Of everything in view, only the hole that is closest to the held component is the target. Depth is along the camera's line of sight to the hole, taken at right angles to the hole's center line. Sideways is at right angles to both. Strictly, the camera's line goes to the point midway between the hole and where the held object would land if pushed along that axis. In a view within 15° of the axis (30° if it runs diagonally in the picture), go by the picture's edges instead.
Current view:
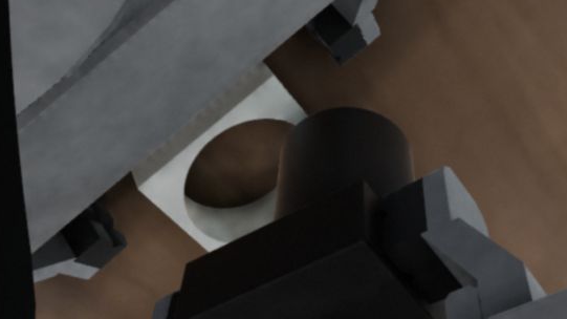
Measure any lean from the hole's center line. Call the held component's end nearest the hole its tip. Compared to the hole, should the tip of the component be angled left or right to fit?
Left.
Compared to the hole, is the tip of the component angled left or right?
Right.
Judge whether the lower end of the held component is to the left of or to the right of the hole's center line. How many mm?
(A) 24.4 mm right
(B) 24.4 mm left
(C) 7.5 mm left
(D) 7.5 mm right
A
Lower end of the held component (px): [346, 159]
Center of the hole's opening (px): [255, 183]
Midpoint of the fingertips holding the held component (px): [312, 250]
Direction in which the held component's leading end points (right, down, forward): [0.04, -0.59, 0.80]
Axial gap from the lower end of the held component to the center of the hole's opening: 12.6 mm
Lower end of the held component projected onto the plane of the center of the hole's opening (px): [328, 138]
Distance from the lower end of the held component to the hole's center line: 24.5 mm
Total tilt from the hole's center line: 25°
